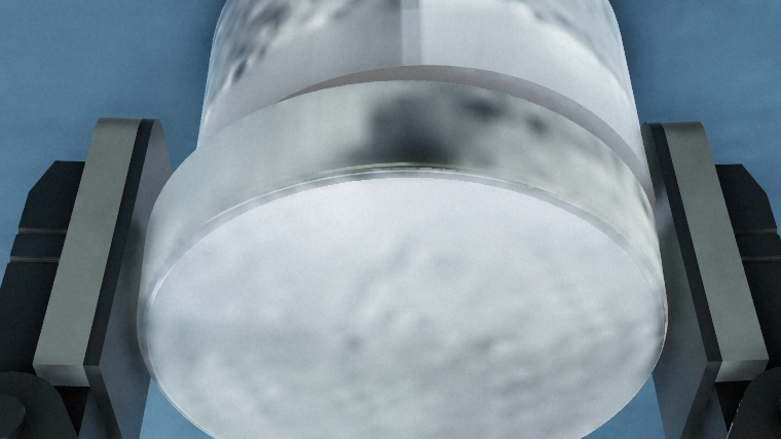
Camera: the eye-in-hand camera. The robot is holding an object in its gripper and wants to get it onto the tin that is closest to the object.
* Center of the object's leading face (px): (404, 269)
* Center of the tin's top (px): (424, 250)
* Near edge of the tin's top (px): (421, 63)
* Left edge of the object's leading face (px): (148, 275)
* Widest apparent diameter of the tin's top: 471 px
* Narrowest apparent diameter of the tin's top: 323 px
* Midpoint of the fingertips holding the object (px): (404, 172)
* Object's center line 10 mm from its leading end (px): (405, 335)
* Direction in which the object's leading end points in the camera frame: [-0.05, -0.74, 0.67]
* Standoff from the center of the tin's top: 3.6 mm
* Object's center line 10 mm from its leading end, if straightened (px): (405, 333)
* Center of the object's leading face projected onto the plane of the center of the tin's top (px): (404, 248)
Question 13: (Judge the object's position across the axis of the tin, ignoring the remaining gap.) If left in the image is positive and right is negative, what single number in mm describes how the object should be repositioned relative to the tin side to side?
-2.5 mm
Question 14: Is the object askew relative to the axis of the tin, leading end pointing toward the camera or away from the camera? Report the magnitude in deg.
2.6° toward
